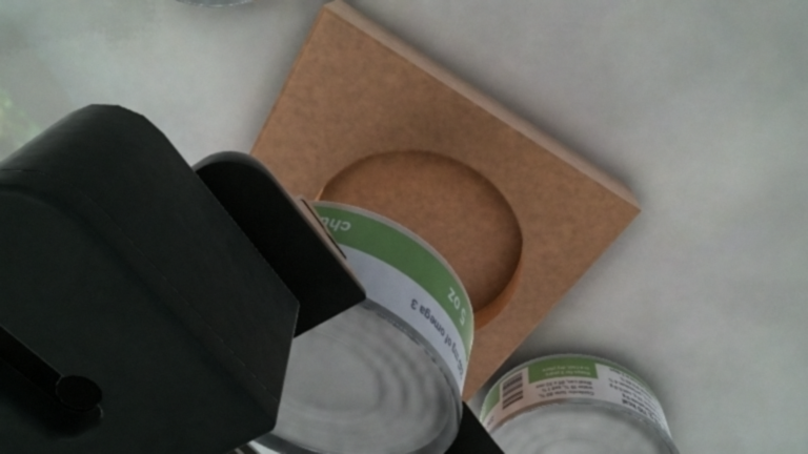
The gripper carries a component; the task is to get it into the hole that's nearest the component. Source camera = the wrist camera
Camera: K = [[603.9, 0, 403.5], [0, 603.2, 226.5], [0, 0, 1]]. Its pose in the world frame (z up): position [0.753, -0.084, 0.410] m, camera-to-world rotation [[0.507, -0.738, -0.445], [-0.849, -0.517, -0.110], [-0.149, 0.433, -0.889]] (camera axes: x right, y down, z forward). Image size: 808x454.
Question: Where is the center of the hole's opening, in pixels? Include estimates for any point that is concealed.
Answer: [411, 254]

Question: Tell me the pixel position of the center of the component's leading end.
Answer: [347, 299]

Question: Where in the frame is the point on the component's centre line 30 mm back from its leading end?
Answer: [314, 374]

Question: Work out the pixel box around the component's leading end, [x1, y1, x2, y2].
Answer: [229, 197, 471, 379]

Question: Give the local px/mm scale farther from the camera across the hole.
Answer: 2.3

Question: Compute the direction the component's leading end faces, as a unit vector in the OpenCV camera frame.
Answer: [0.24, -0.62, 0.74]

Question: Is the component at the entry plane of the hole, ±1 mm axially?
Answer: no

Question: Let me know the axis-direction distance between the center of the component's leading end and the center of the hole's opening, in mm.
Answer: 43.9 mm

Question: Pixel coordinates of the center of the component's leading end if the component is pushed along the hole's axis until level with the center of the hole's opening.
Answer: [373, 237]

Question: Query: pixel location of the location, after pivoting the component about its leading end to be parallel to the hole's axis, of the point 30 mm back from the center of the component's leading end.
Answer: [321, 358]

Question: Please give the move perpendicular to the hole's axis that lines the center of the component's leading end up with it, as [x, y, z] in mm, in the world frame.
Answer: [2.6, -15.8, 0.0]

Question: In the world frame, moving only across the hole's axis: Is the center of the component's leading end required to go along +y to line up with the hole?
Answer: no

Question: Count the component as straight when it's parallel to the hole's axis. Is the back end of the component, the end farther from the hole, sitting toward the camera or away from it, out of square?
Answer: Away from it

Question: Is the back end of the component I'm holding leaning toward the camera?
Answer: No.

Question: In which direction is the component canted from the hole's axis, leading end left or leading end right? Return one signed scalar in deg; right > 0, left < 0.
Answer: 1.2

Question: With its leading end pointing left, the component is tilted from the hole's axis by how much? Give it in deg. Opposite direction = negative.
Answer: -1.2

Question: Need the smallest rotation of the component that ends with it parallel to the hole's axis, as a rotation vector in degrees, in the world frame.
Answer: [-2, 15, 0]

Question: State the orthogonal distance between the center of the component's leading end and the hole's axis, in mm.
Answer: 16.0 mm
